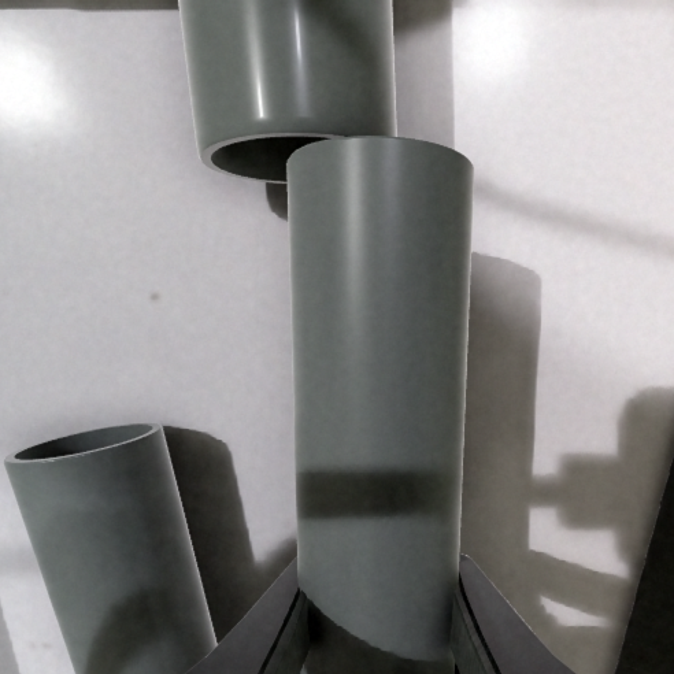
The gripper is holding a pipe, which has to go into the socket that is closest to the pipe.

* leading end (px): [381, 169]
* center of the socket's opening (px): [301, 161]
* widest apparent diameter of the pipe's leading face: 188 px
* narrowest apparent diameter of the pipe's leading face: 58 px
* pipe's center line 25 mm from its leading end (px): [380, 347]
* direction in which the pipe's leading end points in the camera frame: [0.02, -0.98, -0.20]

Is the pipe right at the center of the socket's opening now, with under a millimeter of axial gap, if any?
no
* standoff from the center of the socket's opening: 5 mm
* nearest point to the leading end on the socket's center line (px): [303, 192]
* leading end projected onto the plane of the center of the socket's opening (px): [379, 132]

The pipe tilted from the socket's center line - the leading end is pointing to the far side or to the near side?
far side

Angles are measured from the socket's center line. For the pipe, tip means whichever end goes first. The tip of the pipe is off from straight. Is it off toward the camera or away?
away

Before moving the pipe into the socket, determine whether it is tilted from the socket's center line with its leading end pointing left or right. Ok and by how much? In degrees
right, 3°

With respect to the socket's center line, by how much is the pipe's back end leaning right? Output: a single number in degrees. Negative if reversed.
-3

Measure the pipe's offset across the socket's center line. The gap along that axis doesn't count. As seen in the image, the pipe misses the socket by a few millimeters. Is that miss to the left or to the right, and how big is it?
To the right, 12 mm

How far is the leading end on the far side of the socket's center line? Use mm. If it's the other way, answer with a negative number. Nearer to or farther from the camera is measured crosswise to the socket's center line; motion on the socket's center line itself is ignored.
-15

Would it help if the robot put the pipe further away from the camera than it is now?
Yes
